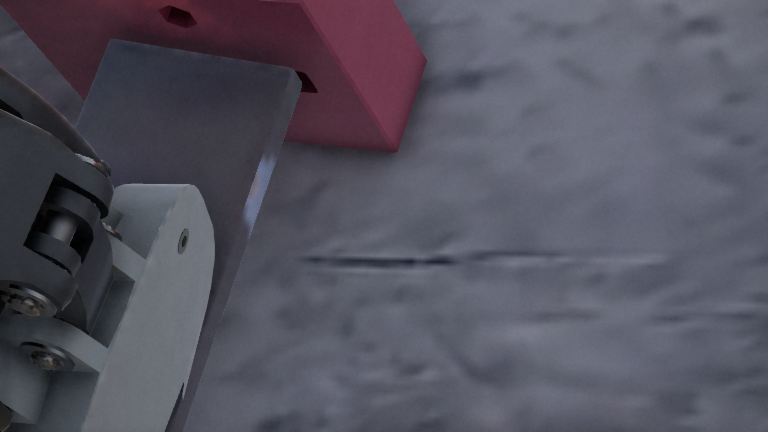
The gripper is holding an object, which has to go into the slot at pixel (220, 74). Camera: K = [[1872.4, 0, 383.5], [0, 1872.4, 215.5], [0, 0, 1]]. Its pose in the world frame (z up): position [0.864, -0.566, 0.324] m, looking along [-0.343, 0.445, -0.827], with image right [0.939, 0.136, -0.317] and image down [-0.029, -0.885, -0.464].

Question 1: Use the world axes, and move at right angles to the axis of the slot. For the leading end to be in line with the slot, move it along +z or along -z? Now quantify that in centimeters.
1.18 cm -z

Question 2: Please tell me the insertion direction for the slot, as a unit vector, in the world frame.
[0.16, 0.99, 0.00]

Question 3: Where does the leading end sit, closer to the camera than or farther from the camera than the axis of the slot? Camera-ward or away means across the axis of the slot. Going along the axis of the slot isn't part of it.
Closer

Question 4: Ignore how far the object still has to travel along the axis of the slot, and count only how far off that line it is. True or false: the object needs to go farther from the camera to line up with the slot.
True

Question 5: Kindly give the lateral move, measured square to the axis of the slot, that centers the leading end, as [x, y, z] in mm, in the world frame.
[-3.2, 0.5, -11.8]

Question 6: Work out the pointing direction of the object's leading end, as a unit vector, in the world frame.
[0.17, 0.99, 0.01]

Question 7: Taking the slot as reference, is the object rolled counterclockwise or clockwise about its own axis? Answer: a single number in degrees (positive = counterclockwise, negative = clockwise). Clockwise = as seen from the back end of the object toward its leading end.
-4.9

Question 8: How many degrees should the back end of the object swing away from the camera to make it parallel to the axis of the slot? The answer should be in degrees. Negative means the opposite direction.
-0.7

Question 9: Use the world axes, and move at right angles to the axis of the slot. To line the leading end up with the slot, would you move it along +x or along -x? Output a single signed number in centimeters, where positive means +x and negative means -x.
-0.32

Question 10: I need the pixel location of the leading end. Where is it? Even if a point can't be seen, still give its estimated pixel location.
x=206, y=57

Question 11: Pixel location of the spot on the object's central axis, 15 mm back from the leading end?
x=182, y=121

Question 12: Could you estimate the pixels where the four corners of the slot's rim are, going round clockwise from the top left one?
x=123, y=55, x=305, y=72, x=319, y=93, x=140, y=76

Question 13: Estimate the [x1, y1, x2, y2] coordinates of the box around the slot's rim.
[123, 55, 319, 93]

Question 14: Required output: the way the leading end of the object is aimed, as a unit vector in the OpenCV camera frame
[0.29, -0.88, 0.37]

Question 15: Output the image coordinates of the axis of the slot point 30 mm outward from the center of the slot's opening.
x=173, y=201

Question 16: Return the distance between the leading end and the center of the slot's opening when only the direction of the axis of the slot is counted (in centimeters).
0.30
